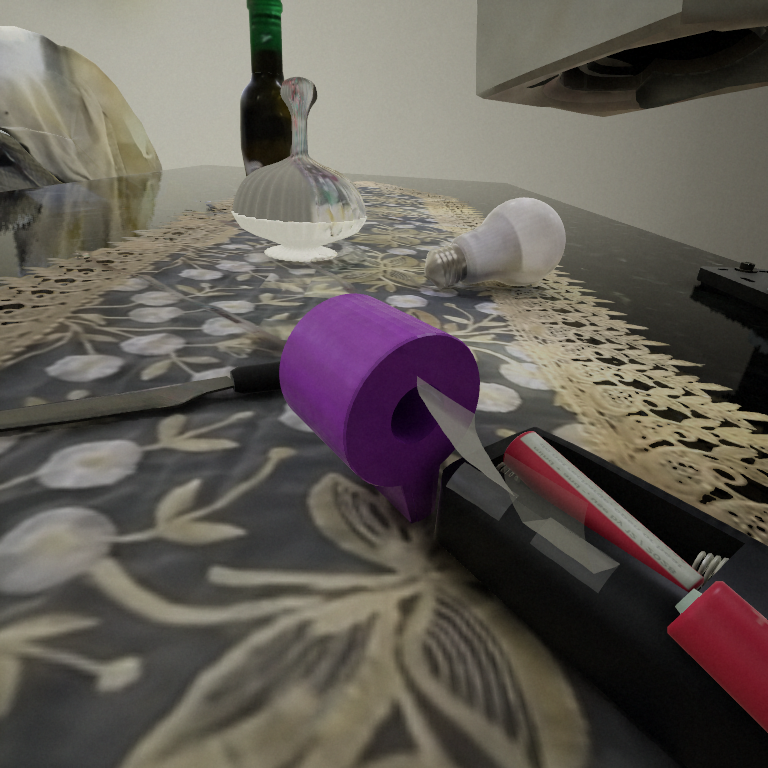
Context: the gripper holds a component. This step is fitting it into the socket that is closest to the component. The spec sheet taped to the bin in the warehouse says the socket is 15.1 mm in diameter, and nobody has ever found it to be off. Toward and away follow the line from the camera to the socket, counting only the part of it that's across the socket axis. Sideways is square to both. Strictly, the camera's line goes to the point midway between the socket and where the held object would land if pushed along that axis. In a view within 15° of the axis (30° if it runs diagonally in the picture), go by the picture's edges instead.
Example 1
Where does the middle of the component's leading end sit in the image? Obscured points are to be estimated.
(684, 597)

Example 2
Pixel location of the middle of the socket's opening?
(418, 414)

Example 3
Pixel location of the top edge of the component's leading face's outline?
(711, 572)

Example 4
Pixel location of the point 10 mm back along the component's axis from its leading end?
(755, 663)

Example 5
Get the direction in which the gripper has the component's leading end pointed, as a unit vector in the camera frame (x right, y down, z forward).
[-0.55, -0.59, 0.60]

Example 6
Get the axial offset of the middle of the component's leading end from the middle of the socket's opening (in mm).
61.3

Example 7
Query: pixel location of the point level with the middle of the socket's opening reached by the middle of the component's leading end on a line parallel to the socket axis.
(416, 409)

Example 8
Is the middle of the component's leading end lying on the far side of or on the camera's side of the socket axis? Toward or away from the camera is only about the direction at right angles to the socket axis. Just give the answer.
Camera's side

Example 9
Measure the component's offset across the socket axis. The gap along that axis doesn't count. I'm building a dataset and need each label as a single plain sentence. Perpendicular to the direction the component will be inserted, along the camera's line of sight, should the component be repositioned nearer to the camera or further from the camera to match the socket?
It should be repositioned further from the camera.

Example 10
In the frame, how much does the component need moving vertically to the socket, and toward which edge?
0.7 mm, toward the bottom edge

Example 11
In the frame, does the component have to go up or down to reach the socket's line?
It has to go down in the frame.

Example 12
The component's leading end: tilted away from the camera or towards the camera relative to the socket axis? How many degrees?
10° towards

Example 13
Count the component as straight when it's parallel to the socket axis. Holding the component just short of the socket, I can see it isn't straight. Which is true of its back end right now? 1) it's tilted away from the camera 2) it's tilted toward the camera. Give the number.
1

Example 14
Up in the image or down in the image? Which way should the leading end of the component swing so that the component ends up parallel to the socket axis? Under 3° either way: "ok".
Down

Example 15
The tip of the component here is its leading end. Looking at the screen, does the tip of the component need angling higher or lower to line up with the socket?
Lower

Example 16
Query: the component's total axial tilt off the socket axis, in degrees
14
